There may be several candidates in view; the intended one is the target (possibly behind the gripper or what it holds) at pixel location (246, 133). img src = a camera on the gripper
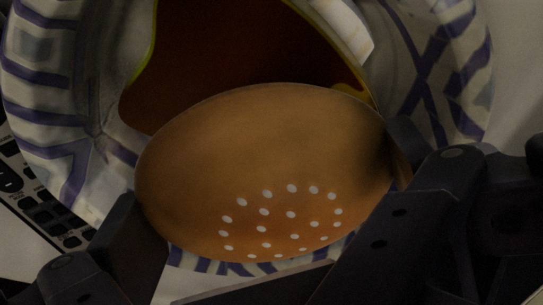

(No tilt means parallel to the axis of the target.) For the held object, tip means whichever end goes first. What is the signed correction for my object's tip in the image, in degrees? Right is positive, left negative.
9°
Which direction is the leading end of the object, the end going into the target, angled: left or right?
left
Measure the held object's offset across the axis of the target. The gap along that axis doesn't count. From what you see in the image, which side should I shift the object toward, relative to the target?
The left
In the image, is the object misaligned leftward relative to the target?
No
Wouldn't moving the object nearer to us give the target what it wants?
No
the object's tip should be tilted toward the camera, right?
no
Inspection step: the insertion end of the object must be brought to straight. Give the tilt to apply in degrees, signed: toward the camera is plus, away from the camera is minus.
-9°
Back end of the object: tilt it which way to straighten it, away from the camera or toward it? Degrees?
Toward the camera, 9°
